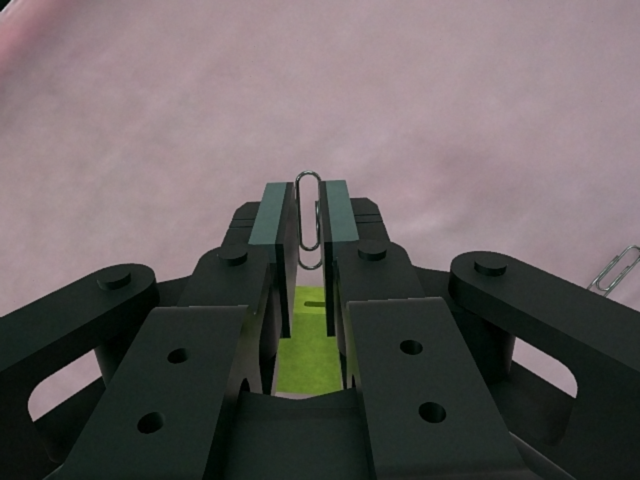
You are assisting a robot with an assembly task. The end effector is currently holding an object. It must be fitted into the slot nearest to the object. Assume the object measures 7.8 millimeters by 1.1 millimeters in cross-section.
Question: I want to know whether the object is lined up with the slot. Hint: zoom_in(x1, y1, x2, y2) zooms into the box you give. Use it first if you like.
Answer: zoom_in(200, 170, 450, 420)
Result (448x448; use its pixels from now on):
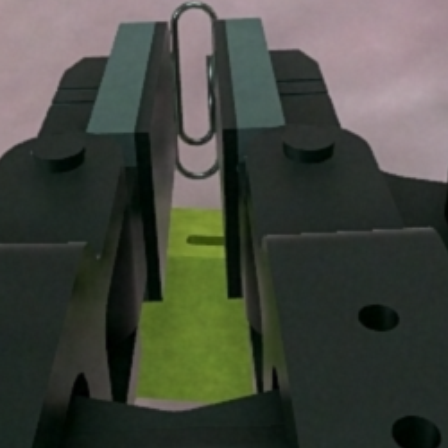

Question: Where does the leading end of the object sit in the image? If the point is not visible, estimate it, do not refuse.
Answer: [198, 179]

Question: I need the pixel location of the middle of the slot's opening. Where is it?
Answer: [214, 240]

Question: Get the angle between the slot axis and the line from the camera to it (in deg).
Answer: 56

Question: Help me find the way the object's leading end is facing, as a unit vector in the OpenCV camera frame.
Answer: [0.03, 0.92, 0.39]

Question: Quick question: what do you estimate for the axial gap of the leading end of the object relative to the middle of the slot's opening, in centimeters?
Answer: 1.60

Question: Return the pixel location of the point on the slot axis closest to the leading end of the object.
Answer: [211, 158]

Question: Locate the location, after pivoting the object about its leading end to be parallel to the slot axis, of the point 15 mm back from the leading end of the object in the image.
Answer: [194, 91]

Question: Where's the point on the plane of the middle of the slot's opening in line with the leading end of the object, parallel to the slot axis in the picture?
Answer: [202, 264]

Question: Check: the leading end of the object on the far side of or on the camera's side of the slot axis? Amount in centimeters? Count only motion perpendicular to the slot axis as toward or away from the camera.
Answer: 0.67 cm to the camera's side

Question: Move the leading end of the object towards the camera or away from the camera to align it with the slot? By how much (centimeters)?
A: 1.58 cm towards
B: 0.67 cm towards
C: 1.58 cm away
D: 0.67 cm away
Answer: D

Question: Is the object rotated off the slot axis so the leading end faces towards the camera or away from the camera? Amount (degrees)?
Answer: 3 deg towards

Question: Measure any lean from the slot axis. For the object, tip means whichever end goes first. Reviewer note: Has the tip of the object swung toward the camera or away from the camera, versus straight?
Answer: The tip has swung 3° toward the camera.

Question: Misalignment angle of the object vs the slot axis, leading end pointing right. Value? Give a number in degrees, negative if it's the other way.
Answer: 0

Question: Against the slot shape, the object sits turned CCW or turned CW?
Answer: CCW

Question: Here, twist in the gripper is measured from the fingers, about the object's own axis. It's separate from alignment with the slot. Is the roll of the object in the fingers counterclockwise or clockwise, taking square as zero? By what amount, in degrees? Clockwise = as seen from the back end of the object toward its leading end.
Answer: 1 deg counterclockwise
